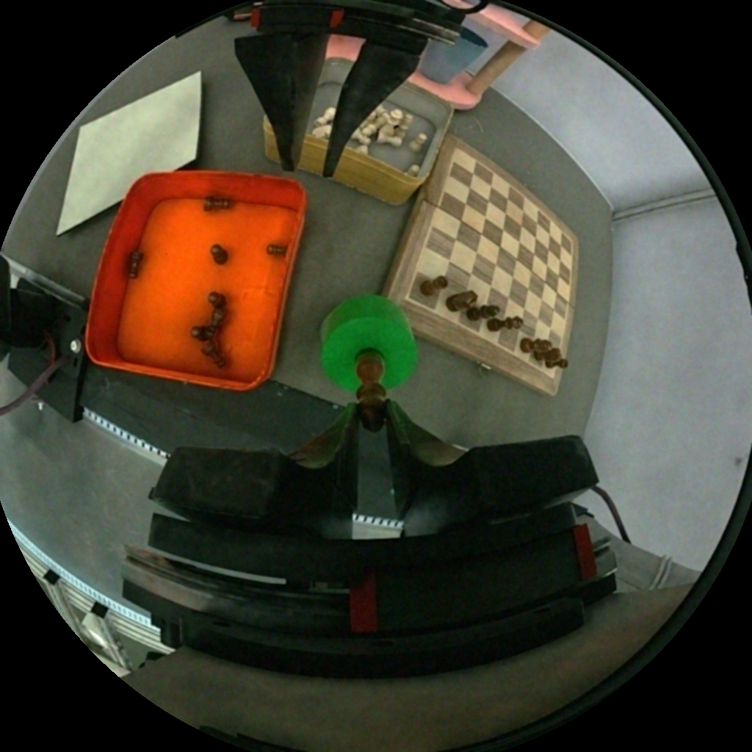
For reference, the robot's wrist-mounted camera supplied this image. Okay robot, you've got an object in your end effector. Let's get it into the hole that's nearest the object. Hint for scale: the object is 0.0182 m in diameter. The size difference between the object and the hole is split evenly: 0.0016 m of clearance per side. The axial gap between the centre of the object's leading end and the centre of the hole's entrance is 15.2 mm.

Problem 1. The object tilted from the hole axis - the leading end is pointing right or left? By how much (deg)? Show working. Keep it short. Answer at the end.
Leading end at (369, 363)
50 mm back along its center line: (372, 419)
If it were straight, that would be at (373, 424)
The difference has a component of 1.1 px left
At about 1.95 px/mm, that's 1.1 / 1.95 = 0.6 mm
Its back end leans asin(0.6 / 50) = 1° that way, so its leading end points right
Final answer: right, 1 deg
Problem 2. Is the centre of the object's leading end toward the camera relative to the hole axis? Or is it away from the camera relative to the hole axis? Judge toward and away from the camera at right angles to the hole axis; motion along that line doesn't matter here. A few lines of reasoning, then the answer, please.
Leading end at (369, 363), hole at (369, 359)
Gap along the axis ≈ 15.2 mm
Pushed straight in, it lands at (368, 350)
Its miss has a component of 9.9 px toward the camera
Scale that way ≈ 1.14 px/mm
Offset = 9.9 / 1.14 = 8.7 mm
Final answer: toward
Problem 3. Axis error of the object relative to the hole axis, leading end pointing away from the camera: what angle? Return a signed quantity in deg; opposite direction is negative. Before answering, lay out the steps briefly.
Leading end at (369, 363)
50 mm back along its center line: (372, 419)
If it were straight, that would be at (373, 424)
The difference has a component of 4.6 px toward the camera
At about 1.22 px/mm, that's 4.6 / 1.22 = 3.8 mm
Its back end leans asin(3.8 / 50) = 4° that way, so its leading end points away from the camera
Final answer: 4
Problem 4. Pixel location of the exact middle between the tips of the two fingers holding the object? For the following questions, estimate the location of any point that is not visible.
(371, 399)
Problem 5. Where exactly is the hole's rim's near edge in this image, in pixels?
(368, 347)
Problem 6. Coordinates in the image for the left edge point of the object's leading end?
(355, 364)
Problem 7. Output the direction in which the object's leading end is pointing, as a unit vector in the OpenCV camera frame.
[-0.04, -0.60, 0.80]
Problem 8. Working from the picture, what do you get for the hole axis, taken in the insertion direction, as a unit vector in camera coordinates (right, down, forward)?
[-0.06, -0.66, 0.75]
